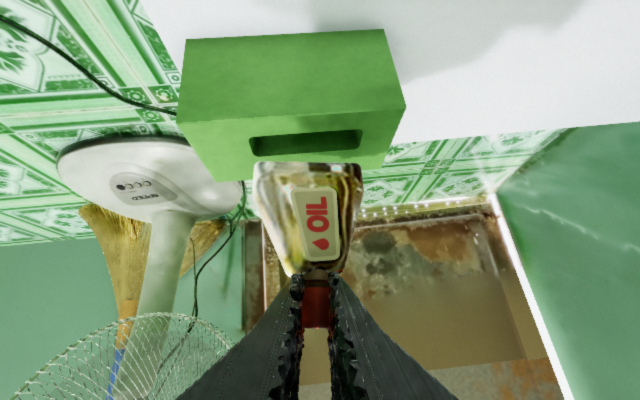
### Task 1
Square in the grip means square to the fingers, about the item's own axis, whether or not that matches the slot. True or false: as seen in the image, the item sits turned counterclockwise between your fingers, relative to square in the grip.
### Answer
False
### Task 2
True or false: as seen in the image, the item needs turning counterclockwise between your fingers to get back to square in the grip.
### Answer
True
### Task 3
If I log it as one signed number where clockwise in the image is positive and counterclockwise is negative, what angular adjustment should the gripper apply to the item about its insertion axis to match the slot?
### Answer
-9°
